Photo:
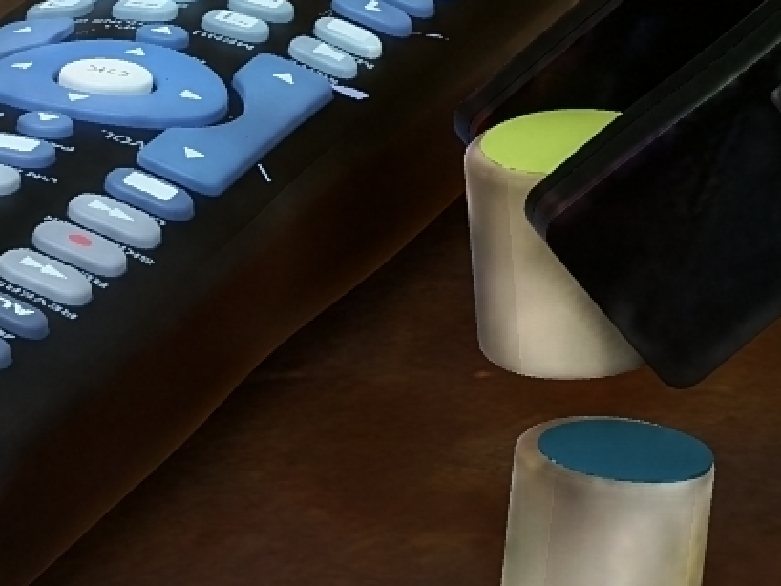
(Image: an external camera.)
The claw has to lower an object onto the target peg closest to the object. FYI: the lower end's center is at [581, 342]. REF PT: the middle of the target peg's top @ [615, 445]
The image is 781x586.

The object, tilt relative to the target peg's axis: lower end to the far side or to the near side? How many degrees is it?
far side, 4°
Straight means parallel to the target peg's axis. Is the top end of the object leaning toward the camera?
Yes
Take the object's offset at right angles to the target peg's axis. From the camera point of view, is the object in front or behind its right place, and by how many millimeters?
In front, 3.5 mm
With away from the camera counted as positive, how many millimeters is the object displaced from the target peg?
-3.5 mm
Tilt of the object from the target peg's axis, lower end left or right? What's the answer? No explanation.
right
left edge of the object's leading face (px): [479, 347]
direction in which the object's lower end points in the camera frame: [0.08, 0.94, 0.34]
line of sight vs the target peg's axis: 70°
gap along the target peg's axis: 10.7 mm
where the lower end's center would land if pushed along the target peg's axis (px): [570, 454]
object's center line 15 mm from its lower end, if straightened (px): [598, 184]
